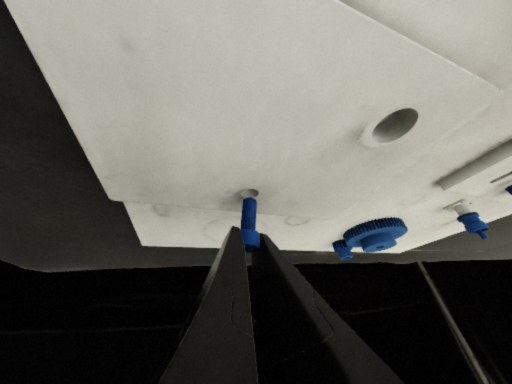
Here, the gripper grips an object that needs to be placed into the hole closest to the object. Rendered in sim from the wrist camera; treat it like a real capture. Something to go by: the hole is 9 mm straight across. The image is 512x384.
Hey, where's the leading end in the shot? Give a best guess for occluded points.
(249, 201)

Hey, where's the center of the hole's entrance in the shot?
(251, 193)

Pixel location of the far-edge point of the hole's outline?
(251, 198)

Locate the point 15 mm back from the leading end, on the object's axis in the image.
(248, 224)

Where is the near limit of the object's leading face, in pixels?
(249, 197)

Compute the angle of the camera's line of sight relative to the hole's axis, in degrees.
55

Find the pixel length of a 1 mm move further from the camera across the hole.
1.0

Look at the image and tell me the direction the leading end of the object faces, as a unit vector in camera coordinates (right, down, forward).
[0.04, -0.81, 0.59]

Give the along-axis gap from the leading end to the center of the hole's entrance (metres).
0.004

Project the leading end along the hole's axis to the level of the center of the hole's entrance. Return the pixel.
(249, 195)

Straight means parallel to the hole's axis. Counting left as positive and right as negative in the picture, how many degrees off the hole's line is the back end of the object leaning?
7°

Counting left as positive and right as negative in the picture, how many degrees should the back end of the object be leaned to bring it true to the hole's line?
-7°

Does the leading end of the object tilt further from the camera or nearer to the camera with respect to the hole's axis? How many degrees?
1 deg further

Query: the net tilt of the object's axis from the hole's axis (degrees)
7
